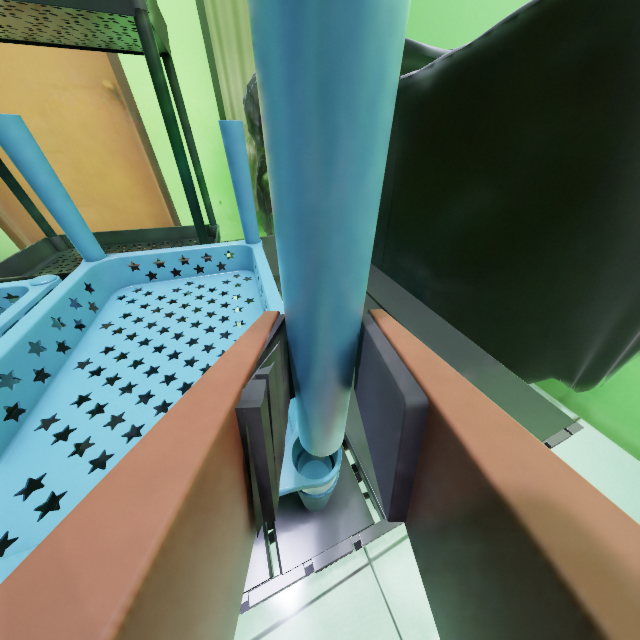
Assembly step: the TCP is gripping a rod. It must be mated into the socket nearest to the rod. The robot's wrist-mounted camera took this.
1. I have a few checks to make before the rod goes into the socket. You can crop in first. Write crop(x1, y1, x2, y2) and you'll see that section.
crop(240, 320, 450, 530)
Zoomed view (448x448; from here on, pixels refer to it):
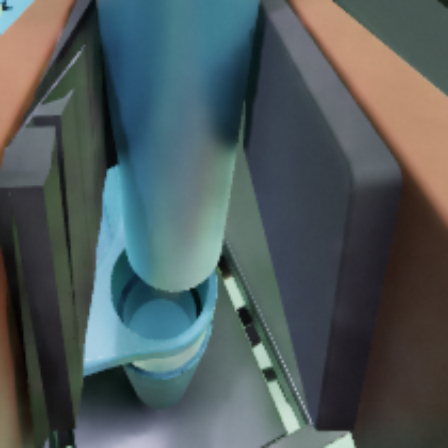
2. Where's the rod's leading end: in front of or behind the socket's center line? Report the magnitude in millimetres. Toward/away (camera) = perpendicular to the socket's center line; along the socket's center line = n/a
1.8 mm behind
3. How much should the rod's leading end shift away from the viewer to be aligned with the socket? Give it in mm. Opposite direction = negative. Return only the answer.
-1.8
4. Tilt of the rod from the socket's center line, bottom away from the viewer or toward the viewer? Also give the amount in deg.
5.8 deg toward
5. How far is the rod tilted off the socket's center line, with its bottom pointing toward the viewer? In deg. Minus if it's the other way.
+5.8
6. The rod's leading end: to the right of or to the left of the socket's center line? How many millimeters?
2.7 mm right
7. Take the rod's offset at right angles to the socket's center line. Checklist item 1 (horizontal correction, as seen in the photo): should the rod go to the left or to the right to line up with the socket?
Left
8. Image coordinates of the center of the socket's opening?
(159, 281)
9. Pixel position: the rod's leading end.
(173, 244)
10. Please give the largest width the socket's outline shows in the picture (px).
107
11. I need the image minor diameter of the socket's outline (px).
97
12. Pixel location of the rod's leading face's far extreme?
(173, 200)
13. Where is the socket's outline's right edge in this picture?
(208, 281)
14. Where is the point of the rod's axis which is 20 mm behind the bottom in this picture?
(174, 177)
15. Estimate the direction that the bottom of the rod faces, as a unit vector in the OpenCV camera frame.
[-0.01, 0.83, 0.56]
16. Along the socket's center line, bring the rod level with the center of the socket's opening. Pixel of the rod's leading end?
(172, 271)
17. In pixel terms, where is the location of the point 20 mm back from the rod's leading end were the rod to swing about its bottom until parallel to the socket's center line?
(175, 188)
